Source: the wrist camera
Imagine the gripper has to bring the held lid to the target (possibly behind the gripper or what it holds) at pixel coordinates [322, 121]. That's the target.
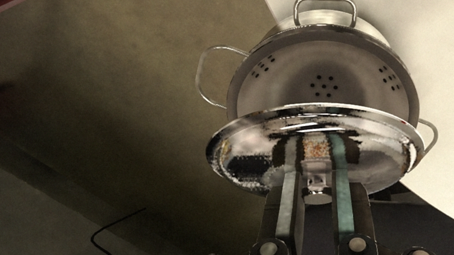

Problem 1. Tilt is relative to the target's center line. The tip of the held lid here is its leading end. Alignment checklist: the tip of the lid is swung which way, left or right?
left
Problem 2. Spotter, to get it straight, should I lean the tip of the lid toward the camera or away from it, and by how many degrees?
Away from the camera, 21°
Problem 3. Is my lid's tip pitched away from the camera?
No.
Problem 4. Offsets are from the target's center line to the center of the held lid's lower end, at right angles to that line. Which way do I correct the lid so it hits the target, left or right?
right
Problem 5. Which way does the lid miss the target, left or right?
left
